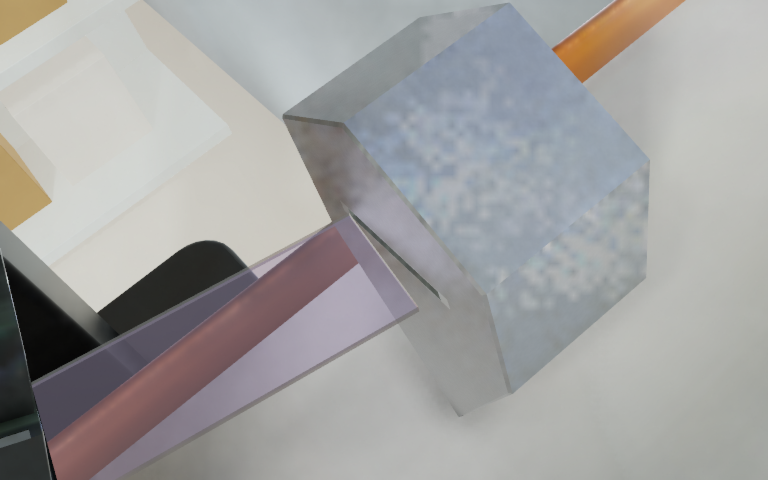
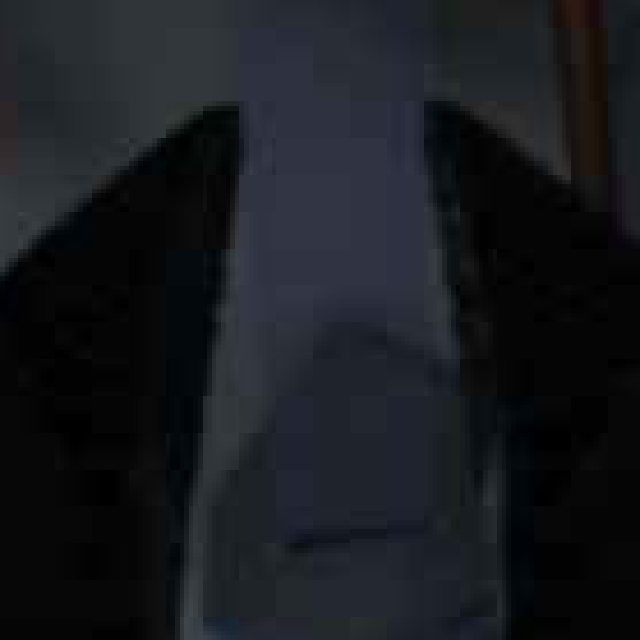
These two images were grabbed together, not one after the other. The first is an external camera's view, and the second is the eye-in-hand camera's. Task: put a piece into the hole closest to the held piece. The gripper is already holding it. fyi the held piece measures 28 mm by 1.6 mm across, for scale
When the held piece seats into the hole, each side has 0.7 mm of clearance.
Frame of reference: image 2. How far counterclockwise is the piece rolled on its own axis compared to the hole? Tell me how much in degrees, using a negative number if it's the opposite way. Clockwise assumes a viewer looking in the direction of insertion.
-1.4
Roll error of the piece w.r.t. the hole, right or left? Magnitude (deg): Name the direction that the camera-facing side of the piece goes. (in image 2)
1.4° left
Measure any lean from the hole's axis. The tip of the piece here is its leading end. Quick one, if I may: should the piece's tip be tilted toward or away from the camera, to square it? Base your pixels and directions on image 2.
Toward
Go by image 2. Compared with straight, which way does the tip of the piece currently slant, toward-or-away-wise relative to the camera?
Away from the camera
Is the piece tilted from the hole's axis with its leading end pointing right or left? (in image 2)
Left
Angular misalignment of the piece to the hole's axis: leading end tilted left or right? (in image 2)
Left
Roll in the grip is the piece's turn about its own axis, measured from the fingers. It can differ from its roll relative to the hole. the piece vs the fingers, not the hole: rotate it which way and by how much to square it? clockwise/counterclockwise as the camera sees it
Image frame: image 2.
clockwise, 3.0°
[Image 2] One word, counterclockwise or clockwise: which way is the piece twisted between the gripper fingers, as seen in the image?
counterclockwise
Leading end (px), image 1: x=382, y=259
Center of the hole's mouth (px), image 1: x=391, y=251
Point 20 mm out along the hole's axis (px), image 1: x=311, y=314
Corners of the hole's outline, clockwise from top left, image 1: x=347, y=207, x=437, y=291, x=440, y=300, x=351, y=216
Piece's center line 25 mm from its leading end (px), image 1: x=268, y=322
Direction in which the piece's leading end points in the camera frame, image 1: [0.86, -0.47, 0.19]
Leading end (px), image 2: x=352, y=527
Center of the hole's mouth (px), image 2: x=356, y=534
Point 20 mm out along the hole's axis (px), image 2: x=338, y=458
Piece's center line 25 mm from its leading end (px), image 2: x=348, y=434
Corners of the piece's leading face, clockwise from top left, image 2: x=280, y=527, x=424, y=520, x=425, y=526, x=280, y=534
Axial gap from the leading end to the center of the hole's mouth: 2.6 mm
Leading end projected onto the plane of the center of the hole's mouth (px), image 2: x=355, y=536
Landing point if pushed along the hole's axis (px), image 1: x=392, y=251
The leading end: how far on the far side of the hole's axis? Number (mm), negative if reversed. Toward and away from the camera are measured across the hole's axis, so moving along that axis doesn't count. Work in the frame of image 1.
-0.6
